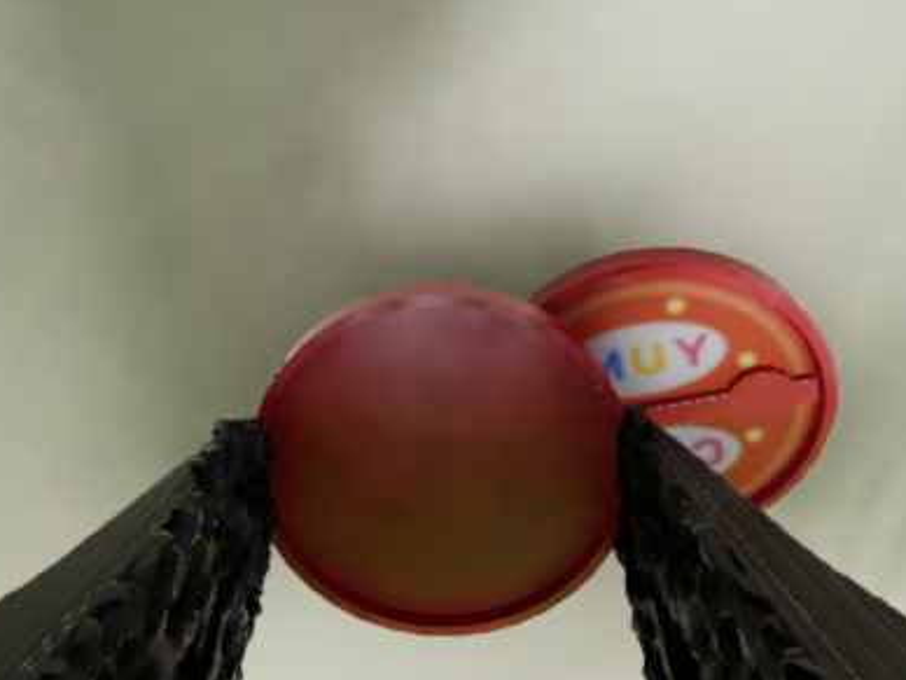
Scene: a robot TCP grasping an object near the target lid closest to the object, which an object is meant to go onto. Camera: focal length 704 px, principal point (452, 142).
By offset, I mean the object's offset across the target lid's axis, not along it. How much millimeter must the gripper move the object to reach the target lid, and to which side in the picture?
30.3 mm to the right

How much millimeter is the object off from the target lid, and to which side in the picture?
30.3 mm to the left

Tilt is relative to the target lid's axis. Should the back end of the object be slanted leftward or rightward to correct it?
It should be slanted leftward.

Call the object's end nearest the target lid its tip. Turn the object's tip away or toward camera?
toward

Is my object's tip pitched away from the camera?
Yes.

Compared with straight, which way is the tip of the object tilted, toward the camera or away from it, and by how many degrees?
Away from the camera, 9°
